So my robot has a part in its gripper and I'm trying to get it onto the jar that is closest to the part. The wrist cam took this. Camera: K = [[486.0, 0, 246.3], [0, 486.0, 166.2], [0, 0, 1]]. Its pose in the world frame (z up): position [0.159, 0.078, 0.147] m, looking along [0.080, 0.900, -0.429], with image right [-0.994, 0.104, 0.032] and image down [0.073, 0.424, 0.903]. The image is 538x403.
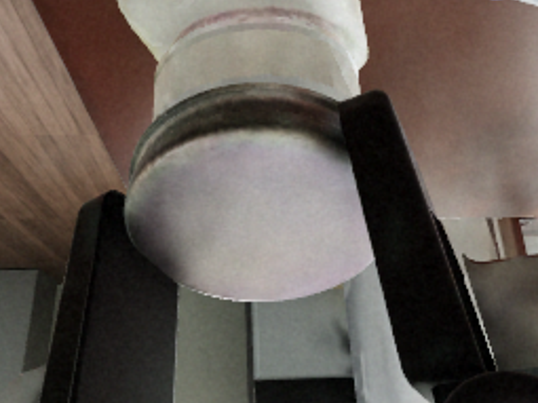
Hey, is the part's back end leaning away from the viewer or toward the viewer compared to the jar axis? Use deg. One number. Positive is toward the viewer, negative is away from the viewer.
20
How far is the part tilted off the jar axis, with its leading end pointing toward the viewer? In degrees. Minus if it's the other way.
-20
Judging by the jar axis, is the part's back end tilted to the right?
No
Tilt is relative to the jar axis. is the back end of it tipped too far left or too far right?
left
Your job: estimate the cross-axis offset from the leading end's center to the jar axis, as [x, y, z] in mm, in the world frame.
[-0.3, 0.3, 0.0]
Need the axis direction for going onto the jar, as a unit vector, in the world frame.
[0.00, 0.00, -1.00]
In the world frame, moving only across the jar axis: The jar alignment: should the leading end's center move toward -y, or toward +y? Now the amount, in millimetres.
0.3 mm +y
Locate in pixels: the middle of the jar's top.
[257, 137]
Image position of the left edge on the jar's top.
[153, 142]
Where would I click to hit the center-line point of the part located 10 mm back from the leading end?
[257, 231]
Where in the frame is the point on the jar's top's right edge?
[363, 132]
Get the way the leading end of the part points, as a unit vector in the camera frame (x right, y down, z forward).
[0.03, -0.70, 0.71]
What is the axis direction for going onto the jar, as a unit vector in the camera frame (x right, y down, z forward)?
[-0.03, -0.90, 0.43]
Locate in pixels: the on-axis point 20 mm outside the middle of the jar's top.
[262, 242]
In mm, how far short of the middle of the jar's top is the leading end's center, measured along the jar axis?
9.9 mm
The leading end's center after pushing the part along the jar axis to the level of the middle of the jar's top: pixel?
[256, 136]
